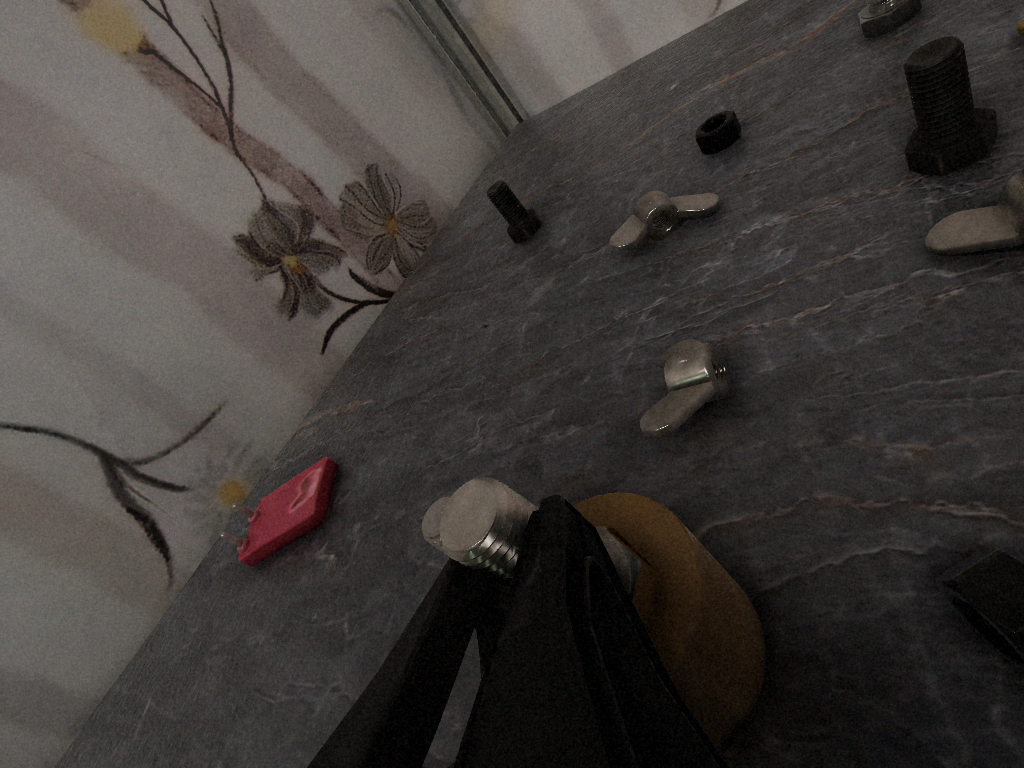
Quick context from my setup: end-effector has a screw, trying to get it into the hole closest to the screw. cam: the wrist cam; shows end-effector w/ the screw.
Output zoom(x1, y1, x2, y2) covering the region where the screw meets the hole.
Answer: zoom(420, 420, 730, 730)
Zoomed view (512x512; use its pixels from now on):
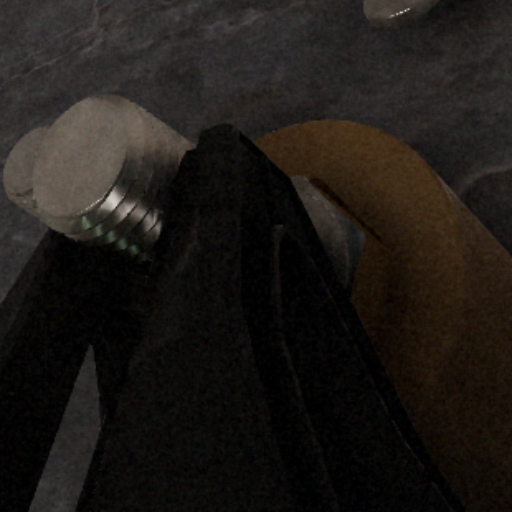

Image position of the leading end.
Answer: (307, 293)

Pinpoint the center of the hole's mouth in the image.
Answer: (287, 276)

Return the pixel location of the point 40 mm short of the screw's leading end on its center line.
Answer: (131, 186)

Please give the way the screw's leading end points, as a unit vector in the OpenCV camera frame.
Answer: [0.60, 0.53, 0.60]

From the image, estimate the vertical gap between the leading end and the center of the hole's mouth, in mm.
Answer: 1.3 mm

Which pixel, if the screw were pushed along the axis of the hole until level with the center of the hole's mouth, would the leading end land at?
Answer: (312, 296)

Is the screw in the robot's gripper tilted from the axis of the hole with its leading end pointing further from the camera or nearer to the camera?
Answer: Further

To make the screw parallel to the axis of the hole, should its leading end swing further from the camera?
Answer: No

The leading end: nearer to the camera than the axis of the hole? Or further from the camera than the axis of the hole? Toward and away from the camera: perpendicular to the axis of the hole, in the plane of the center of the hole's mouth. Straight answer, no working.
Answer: Nearer

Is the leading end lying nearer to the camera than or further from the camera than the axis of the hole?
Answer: Nearer

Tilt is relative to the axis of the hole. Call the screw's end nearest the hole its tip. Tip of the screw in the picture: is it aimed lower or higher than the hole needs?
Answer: higher

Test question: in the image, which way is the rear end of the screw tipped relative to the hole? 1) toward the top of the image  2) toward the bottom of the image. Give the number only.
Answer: 2
